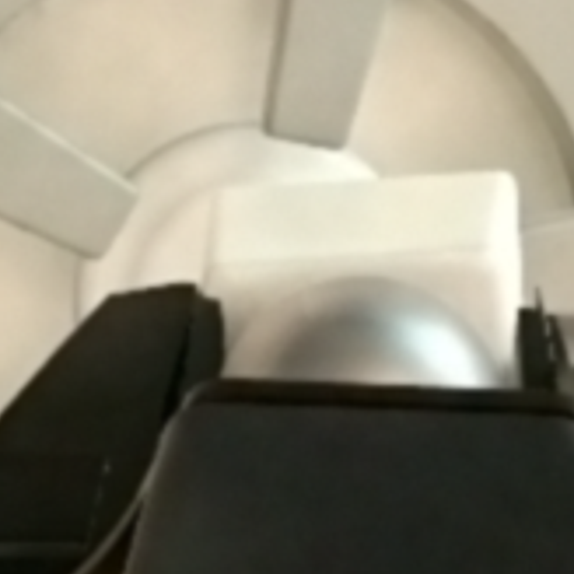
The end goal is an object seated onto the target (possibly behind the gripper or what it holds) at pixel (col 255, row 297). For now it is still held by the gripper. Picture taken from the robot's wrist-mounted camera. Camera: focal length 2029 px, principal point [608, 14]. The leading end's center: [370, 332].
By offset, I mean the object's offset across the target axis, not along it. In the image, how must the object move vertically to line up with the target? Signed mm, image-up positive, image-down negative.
-1.3 mm

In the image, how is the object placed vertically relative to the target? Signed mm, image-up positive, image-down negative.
+1.3 mm

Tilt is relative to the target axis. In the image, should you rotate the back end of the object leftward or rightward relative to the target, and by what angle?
Rightward, 12°

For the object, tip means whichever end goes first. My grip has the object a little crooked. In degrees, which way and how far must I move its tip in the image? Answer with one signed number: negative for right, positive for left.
12°

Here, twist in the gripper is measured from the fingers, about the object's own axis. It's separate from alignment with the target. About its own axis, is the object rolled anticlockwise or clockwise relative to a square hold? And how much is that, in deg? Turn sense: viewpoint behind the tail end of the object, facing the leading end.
Anticlockwise, 7 degrees

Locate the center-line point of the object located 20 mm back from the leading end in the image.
[368, 353]

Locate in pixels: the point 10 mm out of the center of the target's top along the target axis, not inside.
[266, 306]

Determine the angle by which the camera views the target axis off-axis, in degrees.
11 degrees

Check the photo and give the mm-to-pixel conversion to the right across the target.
7.2

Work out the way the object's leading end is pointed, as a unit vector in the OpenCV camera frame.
[-0.10, 0.04, 0.99]

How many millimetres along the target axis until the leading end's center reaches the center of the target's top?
Unclear from nearly end-on: roughly 38 to 68 mm. A look from the side would settle it.

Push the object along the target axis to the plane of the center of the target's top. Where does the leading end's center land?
[300, 286]

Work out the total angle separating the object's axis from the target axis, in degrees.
12 degrees

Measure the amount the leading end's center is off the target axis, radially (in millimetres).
6.4 mm
